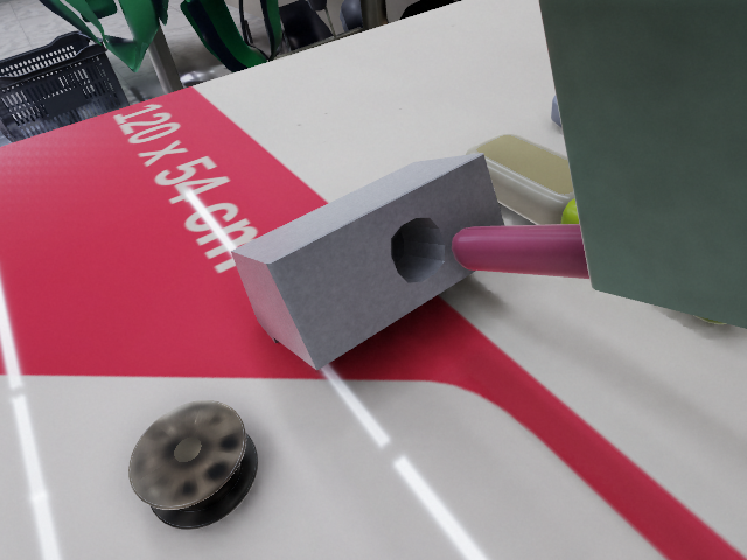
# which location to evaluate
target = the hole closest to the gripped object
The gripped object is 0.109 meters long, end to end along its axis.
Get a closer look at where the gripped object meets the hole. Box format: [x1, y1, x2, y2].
[340, 90, 620, 370]
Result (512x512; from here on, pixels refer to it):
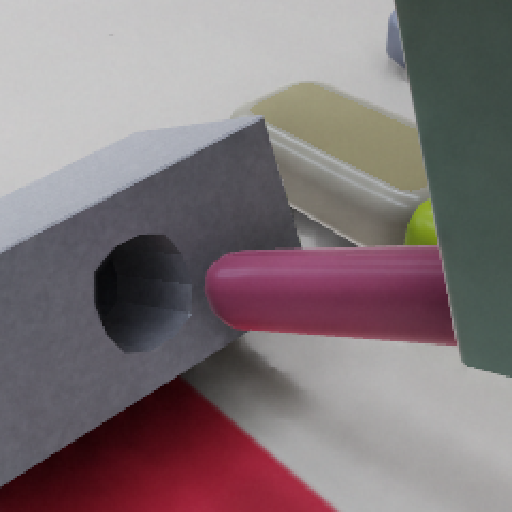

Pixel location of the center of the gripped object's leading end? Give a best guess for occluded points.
(217, 288)

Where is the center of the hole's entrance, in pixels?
(144, 293)

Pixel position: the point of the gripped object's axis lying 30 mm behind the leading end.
(402, 292)

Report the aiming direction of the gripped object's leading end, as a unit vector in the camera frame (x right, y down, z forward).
[-0.54, -0.07, 0.84]

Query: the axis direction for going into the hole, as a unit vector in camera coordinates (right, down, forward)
[-0.48, -0.13, 0.87]

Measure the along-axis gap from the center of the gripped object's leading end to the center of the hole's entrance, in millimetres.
3 mm

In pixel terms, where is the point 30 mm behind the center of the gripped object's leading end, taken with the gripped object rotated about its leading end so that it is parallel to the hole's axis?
(388, 309)

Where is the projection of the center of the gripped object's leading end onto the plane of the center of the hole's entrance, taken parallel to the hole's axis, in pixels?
(204, 287)

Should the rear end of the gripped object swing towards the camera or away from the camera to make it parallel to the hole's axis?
Towards

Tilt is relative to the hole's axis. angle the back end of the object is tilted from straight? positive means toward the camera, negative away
-4°

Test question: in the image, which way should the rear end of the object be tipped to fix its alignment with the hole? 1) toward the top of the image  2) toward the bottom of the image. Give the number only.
2

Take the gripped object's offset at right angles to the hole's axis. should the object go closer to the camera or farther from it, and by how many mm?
closer to the camera, 10 mm

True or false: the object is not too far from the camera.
False
